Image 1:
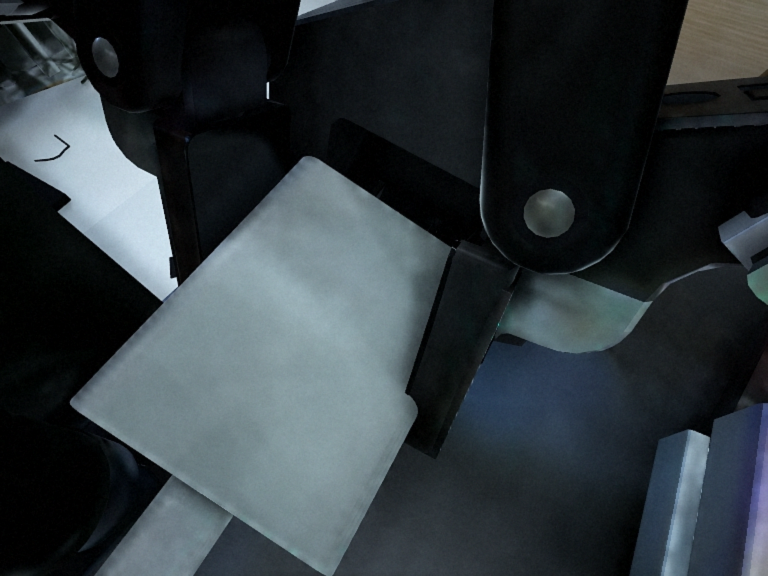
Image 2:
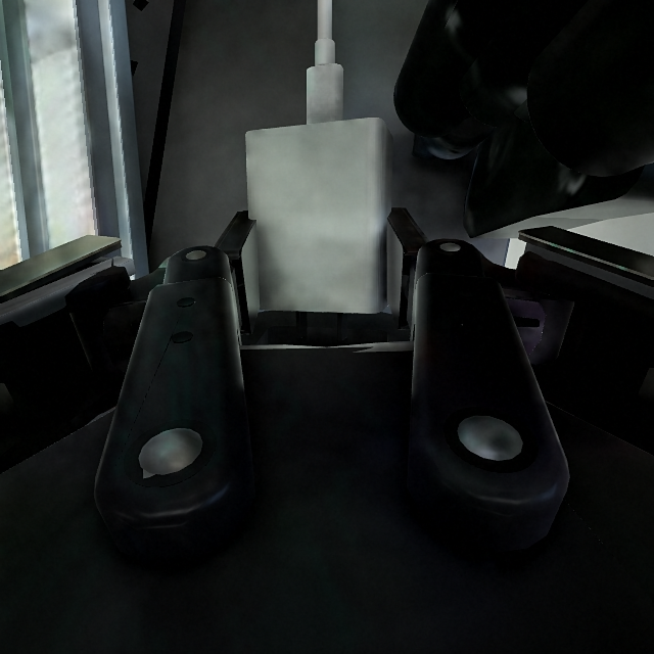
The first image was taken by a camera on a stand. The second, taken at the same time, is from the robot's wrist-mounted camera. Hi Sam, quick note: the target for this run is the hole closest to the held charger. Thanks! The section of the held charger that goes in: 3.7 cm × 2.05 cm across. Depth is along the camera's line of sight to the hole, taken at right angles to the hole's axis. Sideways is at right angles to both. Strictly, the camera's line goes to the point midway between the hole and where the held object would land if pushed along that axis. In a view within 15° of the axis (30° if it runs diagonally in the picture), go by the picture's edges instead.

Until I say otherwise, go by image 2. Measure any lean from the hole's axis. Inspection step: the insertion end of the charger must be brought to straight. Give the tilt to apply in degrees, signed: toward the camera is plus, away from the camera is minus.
-12°
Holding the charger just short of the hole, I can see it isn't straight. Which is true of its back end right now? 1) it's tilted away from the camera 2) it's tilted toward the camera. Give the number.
1
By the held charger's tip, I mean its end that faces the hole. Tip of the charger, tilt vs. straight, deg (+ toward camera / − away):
12°
